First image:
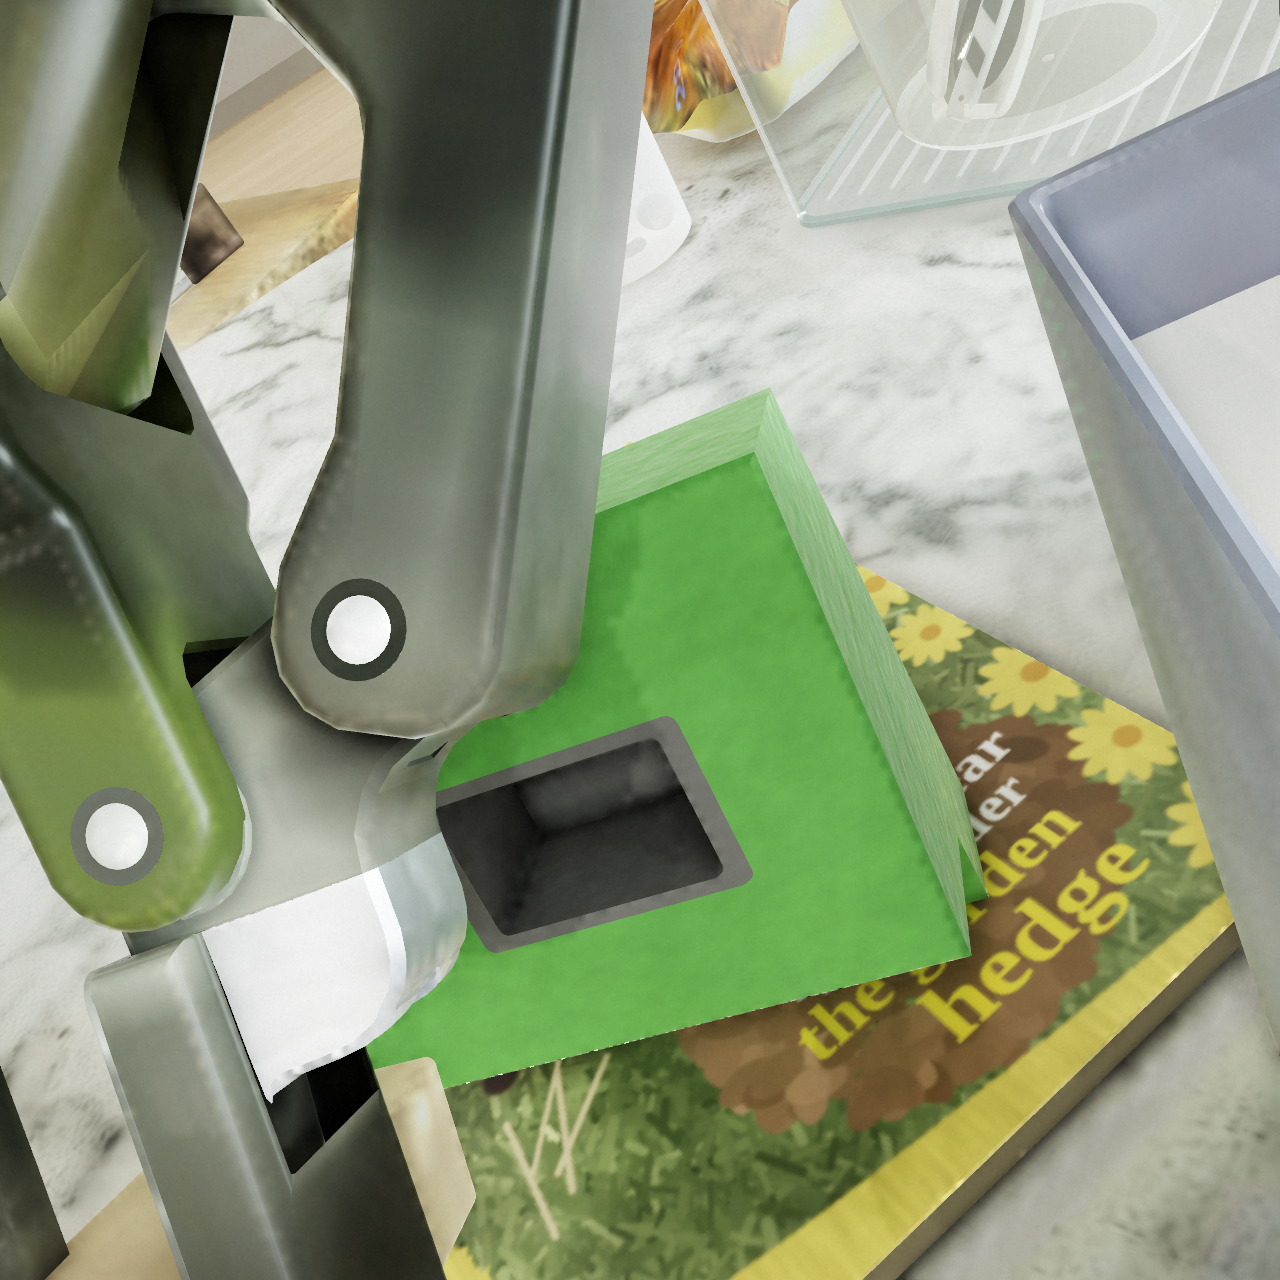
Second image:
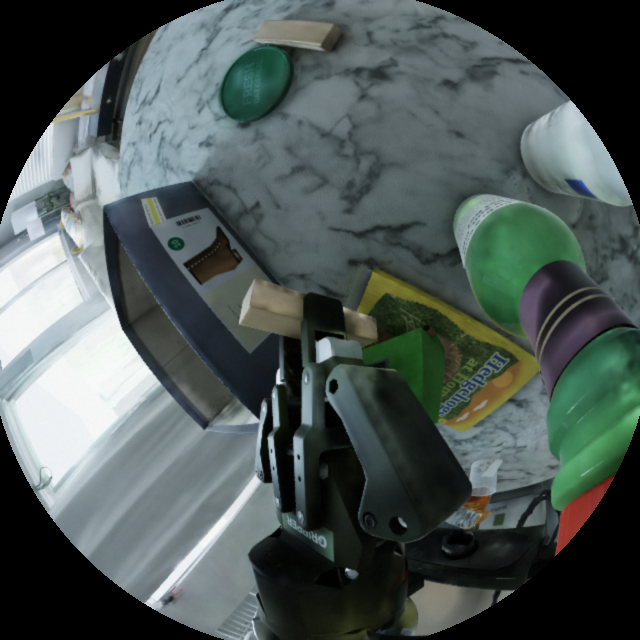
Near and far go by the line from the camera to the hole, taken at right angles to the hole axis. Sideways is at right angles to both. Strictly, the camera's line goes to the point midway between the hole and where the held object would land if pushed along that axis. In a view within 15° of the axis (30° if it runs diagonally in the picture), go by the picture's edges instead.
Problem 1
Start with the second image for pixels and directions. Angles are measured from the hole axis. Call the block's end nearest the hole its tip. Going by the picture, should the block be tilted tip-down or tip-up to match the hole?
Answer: tip-down
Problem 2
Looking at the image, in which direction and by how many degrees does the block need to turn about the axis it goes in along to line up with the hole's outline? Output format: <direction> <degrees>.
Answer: counterclockwise 6
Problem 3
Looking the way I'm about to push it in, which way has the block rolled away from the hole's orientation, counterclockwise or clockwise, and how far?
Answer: Clockwise, 6°.
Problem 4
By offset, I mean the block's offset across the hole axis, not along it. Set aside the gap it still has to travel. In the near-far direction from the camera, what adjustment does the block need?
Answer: Move it farther from the camera.
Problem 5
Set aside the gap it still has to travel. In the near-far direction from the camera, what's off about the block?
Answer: It's too near the camera.
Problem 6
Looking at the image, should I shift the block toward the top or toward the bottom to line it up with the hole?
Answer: Shift it toward the bottom of the image.
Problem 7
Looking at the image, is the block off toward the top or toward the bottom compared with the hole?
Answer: It's off toward the top of the image.
